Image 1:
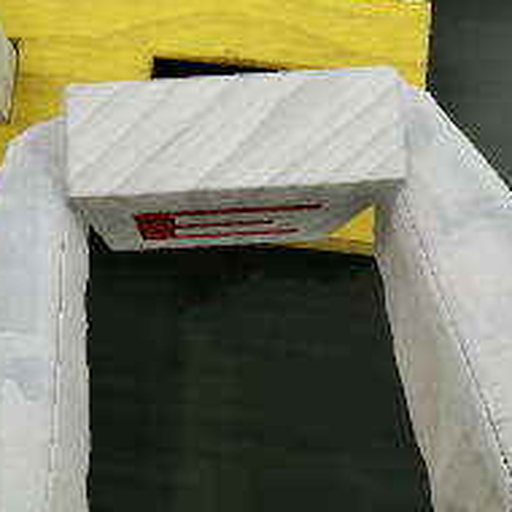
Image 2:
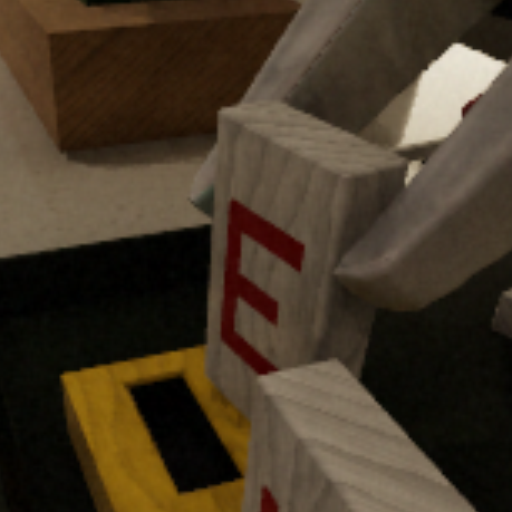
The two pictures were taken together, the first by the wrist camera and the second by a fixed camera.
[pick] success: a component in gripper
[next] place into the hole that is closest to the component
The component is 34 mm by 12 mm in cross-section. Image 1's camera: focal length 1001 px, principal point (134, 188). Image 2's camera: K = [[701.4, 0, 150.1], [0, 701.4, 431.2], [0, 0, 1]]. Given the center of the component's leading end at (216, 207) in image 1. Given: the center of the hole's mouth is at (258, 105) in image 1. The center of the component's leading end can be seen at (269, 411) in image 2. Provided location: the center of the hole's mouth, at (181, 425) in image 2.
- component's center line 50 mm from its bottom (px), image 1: (230, 143)
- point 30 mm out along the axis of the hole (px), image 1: (272, 49)
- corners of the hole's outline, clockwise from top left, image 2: (124, 382), (183, 369), (248, 476), (178, 493)
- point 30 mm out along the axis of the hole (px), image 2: (184, 301)
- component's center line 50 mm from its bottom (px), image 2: (301, 170)
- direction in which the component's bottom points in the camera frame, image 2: [0.01, 0.75, 0.66]
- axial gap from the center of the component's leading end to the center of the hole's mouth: 3.1 mm
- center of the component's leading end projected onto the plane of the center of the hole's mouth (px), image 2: (267, 422)
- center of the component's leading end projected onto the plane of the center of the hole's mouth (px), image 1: (216, 209)

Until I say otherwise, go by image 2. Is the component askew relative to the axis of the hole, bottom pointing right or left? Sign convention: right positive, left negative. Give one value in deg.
-0.3

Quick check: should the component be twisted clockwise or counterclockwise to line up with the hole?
clockwise

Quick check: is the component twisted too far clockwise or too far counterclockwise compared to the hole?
counterclockwise

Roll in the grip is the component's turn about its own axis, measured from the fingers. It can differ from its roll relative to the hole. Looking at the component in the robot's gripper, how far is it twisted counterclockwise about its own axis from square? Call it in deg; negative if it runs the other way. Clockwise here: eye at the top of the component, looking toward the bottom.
-0.3

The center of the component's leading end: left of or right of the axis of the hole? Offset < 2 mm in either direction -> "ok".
right

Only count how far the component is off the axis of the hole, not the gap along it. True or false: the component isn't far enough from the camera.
False

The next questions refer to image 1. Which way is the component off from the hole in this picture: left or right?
left

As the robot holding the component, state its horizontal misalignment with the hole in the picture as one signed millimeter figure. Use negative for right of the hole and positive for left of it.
+7.0 mm
